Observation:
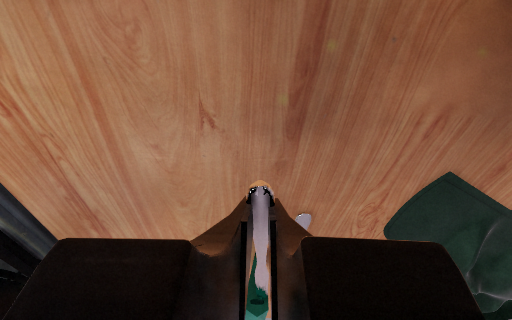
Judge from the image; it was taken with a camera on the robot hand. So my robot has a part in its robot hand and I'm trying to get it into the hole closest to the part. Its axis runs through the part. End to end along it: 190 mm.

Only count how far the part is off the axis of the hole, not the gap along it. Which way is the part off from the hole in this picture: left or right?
right

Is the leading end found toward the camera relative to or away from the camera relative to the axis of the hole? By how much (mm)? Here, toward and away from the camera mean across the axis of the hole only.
3.4 mm away

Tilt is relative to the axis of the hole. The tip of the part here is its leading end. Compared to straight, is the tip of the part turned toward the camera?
No

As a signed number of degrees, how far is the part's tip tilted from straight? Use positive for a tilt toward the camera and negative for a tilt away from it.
-3.5°

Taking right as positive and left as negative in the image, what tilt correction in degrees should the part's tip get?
-4.6°

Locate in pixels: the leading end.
(262, 298)

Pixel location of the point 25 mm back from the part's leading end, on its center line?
(262, 291)

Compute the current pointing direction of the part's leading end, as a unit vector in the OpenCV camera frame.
[0.02, 0.70, 0.71]

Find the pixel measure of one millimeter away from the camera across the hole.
1.1

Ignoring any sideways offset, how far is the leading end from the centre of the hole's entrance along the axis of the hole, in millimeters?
Unclear at this size: probably 0 to 24 mm. A closer look would help.

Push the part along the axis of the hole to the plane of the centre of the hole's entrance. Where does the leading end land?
(261, 299)
